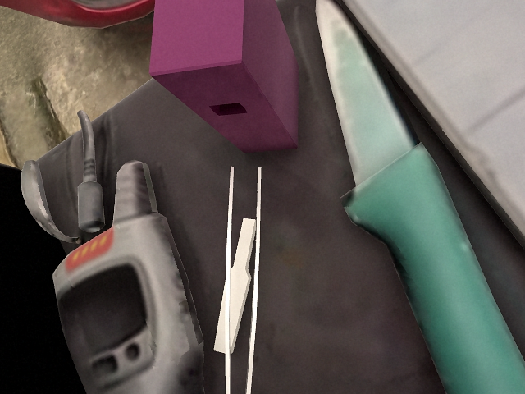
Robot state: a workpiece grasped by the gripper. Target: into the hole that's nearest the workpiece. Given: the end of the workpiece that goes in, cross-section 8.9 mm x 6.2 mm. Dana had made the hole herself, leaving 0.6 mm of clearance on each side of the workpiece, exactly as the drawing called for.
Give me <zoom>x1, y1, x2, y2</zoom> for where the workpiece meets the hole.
<zoom>130, 70, 380, 320</zoom>
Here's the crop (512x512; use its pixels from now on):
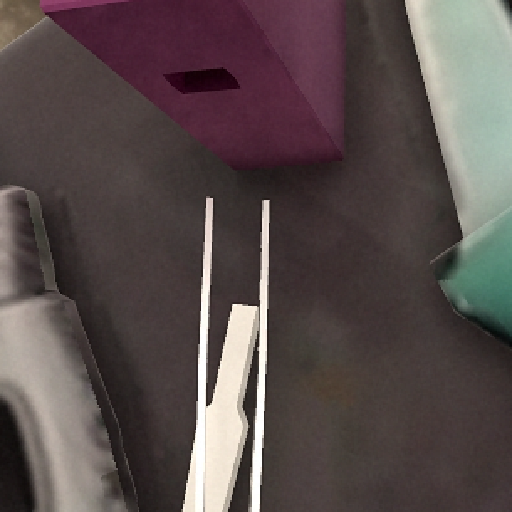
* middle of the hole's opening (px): [202, 81]
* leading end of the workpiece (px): [238, 200]
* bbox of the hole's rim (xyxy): [159, 67, 243, 94]
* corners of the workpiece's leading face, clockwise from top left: [206, 197], [269, 199], [268, 203], [206, 201]
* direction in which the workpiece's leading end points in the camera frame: [0.01, -0.92, 0.38]
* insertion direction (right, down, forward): [0.03, -0.99, 0.16]
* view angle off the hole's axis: 67°
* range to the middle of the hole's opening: 10.5 cm
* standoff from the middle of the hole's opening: 17.6 mm
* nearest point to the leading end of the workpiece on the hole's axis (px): [197, 198]
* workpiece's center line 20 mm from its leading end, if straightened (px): [233, 340]
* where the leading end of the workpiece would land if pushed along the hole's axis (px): [242, 84]

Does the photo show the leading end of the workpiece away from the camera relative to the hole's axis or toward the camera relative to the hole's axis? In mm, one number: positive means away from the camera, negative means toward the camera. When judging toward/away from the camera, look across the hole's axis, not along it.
0.2

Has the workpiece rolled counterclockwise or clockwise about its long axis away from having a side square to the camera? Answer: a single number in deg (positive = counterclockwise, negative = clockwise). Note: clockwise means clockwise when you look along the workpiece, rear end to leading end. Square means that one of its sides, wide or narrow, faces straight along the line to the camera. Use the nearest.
0

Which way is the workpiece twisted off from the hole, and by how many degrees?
Clockwise, 20°

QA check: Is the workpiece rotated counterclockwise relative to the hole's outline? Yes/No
No

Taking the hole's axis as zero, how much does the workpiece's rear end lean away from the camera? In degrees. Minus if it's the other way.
-14

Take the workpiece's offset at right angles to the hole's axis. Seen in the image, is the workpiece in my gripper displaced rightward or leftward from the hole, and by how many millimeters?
Rightward, 5.8 mm

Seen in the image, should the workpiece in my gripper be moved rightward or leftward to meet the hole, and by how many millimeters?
Leftward, 5.8 mm
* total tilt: 14°
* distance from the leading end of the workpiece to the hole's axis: 5.8 mm
